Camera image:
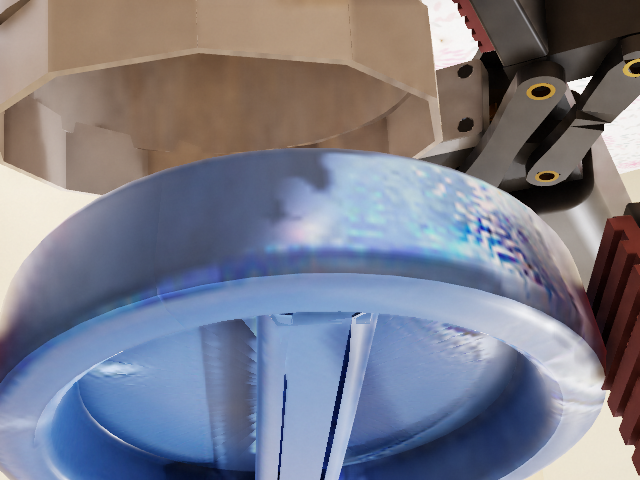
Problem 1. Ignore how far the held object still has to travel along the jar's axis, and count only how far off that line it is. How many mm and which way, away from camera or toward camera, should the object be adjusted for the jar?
6.1 mm away from the camera.
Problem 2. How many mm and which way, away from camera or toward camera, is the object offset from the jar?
6.1 mm toward the camera.
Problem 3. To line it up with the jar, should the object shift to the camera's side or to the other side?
the other side
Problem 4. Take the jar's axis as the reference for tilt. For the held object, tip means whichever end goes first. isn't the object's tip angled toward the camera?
no
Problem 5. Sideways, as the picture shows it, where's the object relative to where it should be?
Too far right
